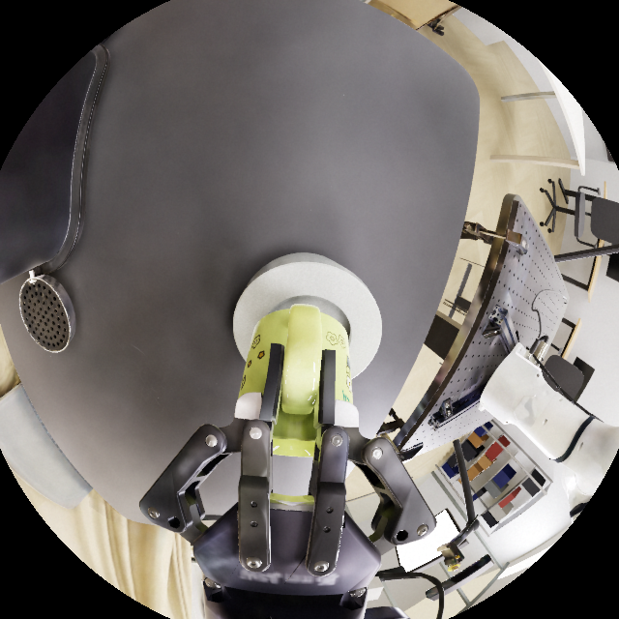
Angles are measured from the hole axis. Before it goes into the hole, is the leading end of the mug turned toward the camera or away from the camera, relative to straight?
toward
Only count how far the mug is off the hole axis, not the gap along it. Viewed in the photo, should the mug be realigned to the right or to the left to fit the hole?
Right
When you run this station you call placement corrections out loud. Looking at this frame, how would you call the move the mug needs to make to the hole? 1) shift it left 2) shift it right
2
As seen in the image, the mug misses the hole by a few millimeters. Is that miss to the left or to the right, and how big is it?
To the left, 5.6 mm
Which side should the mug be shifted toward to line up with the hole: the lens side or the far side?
the far side
